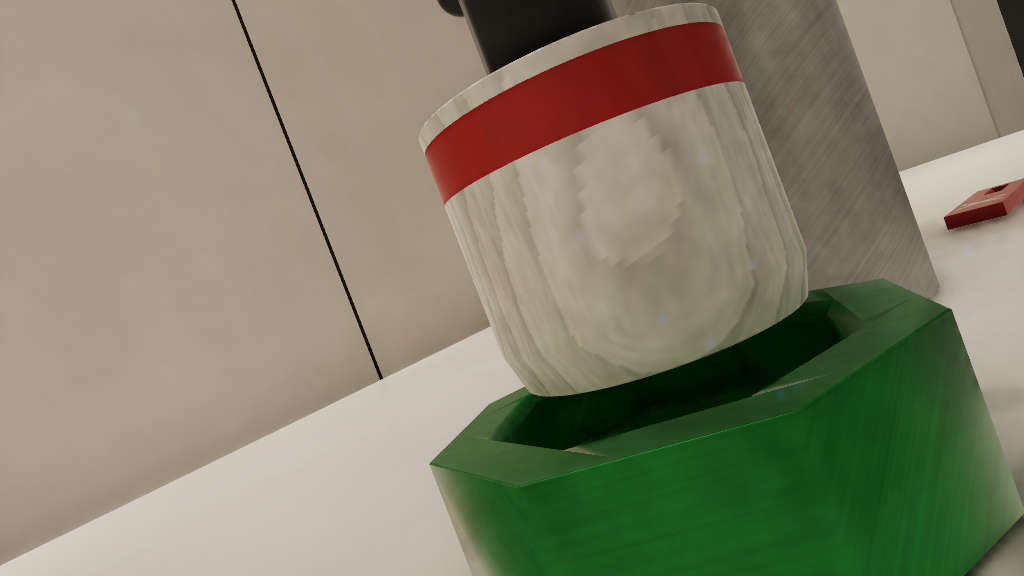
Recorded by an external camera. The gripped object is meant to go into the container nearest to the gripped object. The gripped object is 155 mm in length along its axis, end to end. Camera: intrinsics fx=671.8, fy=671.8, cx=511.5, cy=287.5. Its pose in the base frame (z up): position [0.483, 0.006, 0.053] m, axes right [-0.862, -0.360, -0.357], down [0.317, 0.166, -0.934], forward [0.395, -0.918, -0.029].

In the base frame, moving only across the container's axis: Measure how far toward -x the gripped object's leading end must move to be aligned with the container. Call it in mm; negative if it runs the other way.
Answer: -0.2
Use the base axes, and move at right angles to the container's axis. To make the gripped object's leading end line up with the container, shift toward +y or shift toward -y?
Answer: +y
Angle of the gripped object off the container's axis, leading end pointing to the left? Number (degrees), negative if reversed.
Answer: -0.2
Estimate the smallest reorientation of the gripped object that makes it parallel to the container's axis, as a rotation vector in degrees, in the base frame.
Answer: [0, 0, 0]
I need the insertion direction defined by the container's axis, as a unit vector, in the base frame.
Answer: [0.00, 0.00, -1.00]
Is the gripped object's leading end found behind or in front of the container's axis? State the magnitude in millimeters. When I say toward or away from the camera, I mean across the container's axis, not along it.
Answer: 4.5 mm behind
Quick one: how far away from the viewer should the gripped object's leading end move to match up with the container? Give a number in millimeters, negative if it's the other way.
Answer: -4.5
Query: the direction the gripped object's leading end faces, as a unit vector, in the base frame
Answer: [0.00, 0.00, -1.00]
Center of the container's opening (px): [663, 367]
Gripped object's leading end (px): [661, 339]
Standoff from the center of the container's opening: 3.7 mm
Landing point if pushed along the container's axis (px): [668, 359]
